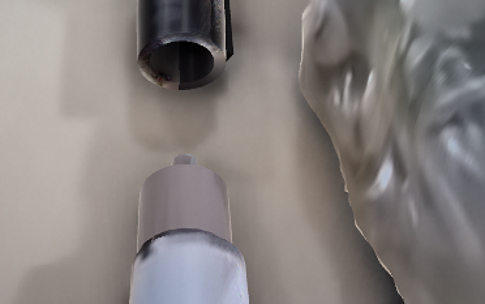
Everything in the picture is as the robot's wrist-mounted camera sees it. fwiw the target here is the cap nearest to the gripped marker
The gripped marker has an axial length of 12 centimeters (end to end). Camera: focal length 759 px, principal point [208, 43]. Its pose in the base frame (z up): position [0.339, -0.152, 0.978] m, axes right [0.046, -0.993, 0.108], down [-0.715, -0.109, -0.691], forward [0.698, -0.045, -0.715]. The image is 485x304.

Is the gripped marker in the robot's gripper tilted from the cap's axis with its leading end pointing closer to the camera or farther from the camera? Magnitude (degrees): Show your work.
Leading end at [184, 157]
20 mm back along its center line: [185, 243]
If it were straight, that would be at [185, 255]
The difference has a component of 10.5 px closer to the camera
At about 2.9 px/mm, that's 10.5 / 2.9 = 3.6 mm
Its rear end leans asin(3.6 / 20) = 10° that way, so its leading end points farther from the camera
So: 10° farther
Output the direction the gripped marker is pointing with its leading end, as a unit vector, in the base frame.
[0.98, 0.06, -0.17]
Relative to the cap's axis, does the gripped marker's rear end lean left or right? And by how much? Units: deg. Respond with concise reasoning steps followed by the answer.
Leading end at [184, 157]
20 mm back along its center line: [185, 243]
If it were straight, that would be at [185, 255]
The difference has a component of 0.2 px right
At about 5.95 px/mm, that's 0.2 / 5.95 = 0.0 mm
Its rear end leans asin(0.0 / 20) = 0° that way
So: 0°
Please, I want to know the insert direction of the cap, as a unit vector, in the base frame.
[1.00, 0.08, 0.01]
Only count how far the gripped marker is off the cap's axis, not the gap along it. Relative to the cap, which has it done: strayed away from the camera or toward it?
toward
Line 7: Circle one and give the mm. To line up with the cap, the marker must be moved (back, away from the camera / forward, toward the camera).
Back, away from the camera, 2.7 mm
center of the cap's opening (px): [181, 62]
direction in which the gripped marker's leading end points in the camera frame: [-0.04, -0.59, 0.80]
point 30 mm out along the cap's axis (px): [183, 182]
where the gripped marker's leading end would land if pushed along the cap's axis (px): [183, 54]
